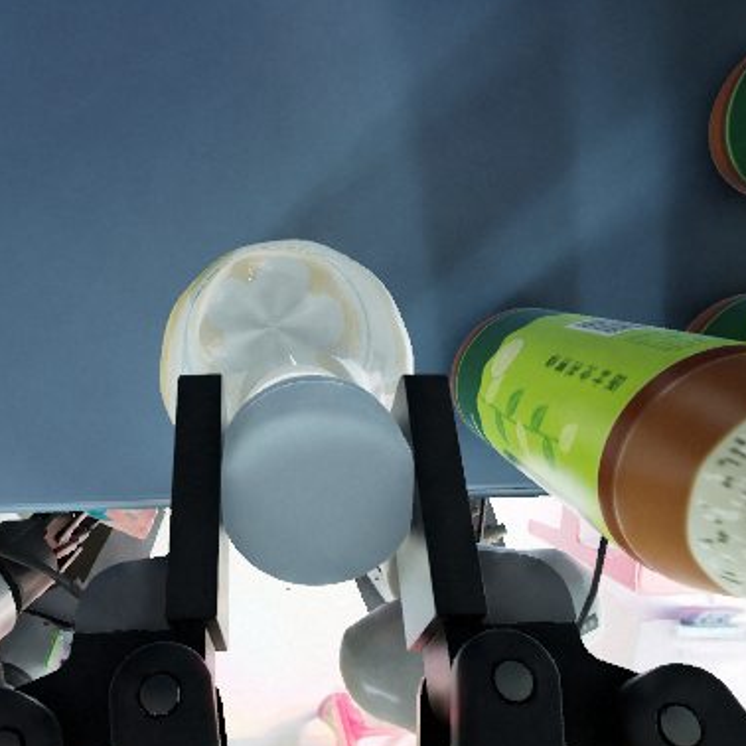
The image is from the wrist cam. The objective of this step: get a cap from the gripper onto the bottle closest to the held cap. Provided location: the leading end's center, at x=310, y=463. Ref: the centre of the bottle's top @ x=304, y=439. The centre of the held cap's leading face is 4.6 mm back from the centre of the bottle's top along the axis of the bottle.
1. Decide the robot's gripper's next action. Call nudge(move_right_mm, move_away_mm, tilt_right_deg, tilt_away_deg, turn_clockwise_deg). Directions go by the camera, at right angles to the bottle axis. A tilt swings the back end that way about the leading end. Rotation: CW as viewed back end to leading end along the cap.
nudge(-0.1, -2.9, 0, -5, 0)
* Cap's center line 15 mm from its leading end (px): x=320, y=503
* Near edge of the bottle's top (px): x=286, y=367
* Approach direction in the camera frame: [-0.01, -0.29, 0.96]
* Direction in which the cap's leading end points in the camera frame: [-0.02, -0.38, 0.93]
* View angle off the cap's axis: 23°
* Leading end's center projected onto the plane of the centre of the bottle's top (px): x=308, y=455
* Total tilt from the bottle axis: 5°
